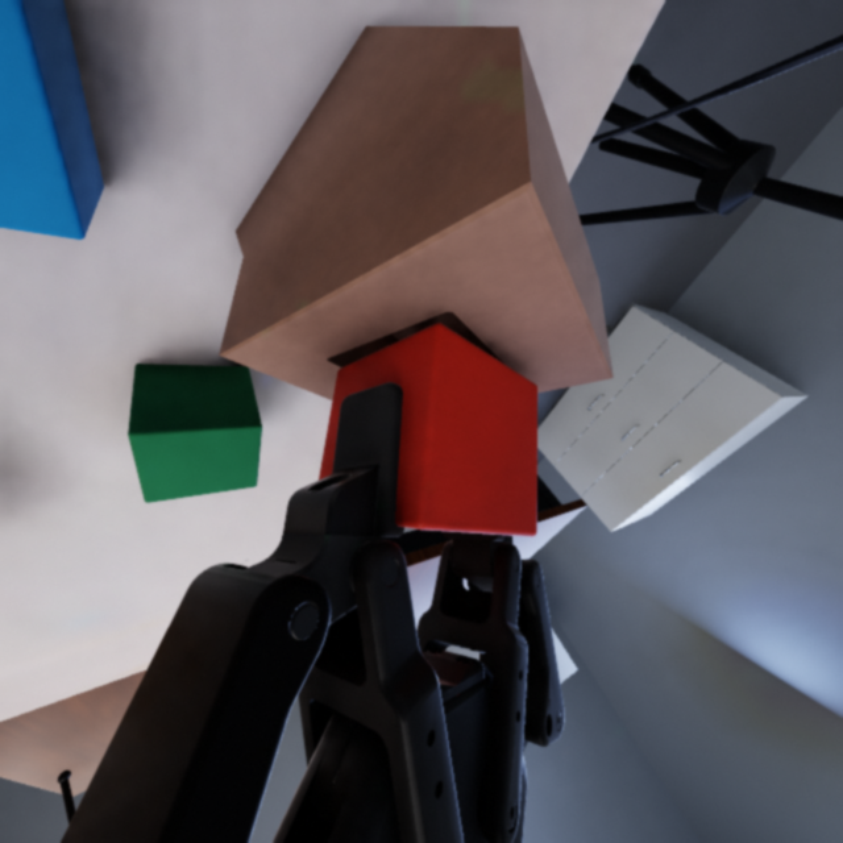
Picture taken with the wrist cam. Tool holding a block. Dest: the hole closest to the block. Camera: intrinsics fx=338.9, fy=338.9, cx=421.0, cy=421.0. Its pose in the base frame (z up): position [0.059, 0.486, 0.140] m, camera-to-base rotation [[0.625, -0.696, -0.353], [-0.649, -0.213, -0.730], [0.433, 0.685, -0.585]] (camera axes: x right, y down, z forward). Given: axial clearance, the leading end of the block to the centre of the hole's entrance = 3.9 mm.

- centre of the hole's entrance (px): (427, 370)
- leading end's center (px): (436, 376)
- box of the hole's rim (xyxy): [325, 310, 521, 404]
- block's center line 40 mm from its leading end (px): (425, 494)
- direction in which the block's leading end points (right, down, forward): [0.10, -0.96, 0.27]
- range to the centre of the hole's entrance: 12.3 cm
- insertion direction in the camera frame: [0.04, -0.95, 0.30]
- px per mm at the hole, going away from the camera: 1.3
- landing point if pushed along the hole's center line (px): (436, 365)

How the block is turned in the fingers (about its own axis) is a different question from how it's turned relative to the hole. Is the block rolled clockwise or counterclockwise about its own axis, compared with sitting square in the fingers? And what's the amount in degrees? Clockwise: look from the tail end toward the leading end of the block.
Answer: counterclockwise, 8 degrees

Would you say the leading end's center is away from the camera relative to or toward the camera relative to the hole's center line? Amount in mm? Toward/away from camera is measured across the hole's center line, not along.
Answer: toward, 4 mm

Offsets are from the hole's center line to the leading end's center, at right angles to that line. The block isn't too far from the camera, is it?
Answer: No, it isn't.

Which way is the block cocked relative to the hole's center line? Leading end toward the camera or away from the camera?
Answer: toward

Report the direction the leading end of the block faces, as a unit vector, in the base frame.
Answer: [0.63, -0.05, -0.77]

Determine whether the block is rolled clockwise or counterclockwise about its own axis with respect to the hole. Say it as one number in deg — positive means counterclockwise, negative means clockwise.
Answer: 10

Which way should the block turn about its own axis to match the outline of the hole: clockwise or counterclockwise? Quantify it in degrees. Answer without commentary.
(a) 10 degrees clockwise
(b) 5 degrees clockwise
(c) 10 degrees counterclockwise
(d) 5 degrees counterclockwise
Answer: a

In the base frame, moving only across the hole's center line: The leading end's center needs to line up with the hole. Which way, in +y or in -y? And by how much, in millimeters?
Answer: -y, 1 mm

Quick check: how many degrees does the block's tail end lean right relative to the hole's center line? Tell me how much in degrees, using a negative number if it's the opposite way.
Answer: -3

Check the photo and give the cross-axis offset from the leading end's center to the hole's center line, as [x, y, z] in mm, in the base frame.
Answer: [-4.1, -0.7, -2.9]

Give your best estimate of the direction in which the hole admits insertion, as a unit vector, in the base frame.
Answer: [0.58, -0.05, -0.81]
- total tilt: 4 degrees
